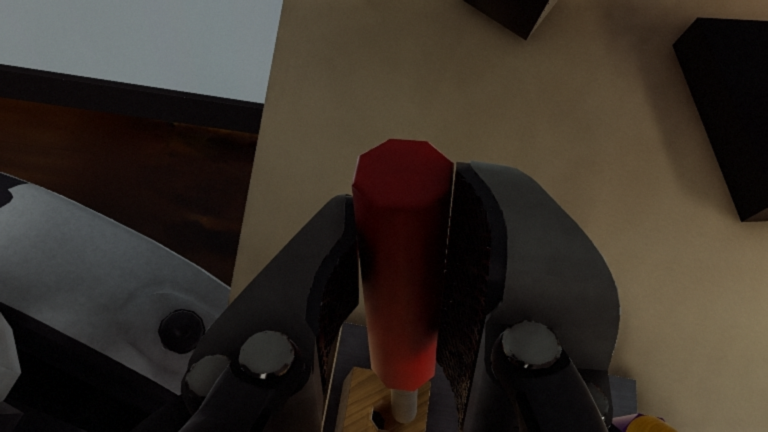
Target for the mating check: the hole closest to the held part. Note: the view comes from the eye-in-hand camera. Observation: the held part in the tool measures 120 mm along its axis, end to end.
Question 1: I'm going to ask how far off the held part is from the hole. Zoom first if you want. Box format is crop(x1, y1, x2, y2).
crop(360, 332, 460, 432)
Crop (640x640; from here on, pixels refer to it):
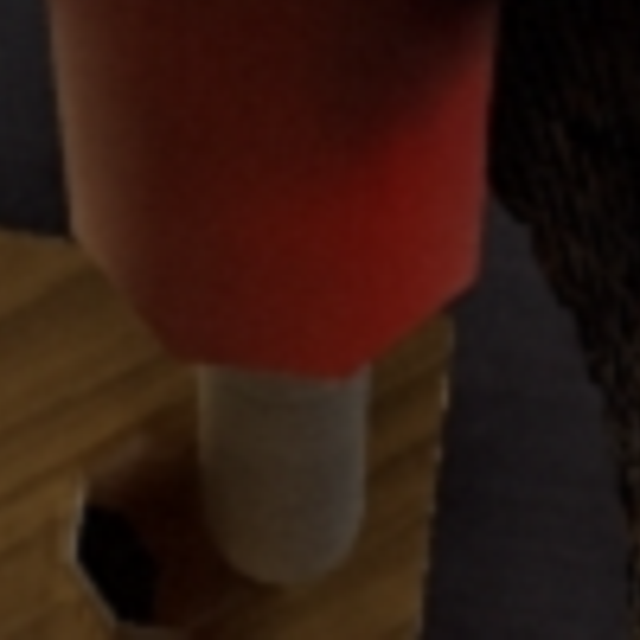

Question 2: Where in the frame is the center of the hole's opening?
(171, 532)

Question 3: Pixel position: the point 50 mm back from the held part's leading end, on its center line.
(282, 88)

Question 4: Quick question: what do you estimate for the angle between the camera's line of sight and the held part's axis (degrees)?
20°

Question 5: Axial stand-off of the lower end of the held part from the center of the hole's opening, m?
Hard to tell from nearly end-on: probably 0.003 to 0.026 m. A look from the side would help.

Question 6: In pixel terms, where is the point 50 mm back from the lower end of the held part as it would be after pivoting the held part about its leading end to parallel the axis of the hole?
(529, 380)

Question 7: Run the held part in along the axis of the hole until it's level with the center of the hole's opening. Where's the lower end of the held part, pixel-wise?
(233, 535)

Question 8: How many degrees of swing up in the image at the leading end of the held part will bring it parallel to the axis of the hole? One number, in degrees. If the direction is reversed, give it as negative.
14

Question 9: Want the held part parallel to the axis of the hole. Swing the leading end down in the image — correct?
no

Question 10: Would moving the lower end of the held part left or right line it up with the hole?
left

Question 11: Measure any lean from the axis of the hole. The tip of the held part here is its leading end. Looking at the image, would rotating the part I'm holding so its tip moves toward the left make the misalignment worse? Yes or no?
No

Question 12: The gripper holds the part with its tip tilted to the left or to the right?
The tip is tilted to the right.
